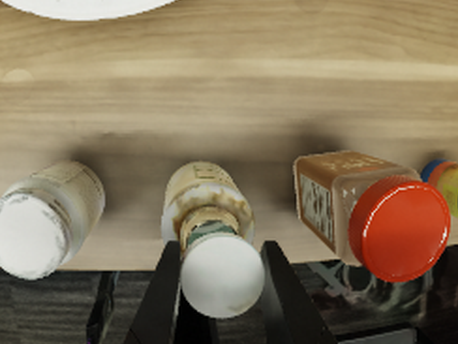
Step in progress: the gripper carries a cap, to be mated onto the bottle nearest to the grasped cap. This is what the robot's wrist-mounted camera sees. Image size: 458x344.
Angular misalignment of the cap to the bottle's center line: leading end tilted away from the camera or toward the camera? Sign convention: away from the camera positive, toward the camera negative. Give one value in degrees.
+14
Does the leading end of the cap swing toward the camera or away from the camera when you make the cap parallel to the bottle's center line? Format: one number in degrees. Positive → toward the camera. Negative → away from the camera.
+14
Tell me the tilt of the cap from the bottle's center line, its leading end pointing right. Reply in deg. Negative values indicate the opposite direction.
-3
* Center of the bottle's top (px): [212, 245]
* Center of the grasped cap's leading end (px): [219, 272]
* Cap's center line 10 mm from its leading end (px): [222, 277]
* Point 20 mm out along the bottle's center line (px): [216, 264]
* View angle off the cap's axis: 10°
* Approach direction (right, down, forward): [-0.06, -0.11, 0.99]
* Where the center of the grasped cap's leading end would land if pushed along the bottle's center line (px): [213, 245]
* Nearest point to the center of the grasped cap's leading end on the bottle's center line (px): [218, 272]
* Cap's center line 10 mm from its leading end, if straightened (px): [222, 285]
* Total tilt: 15°
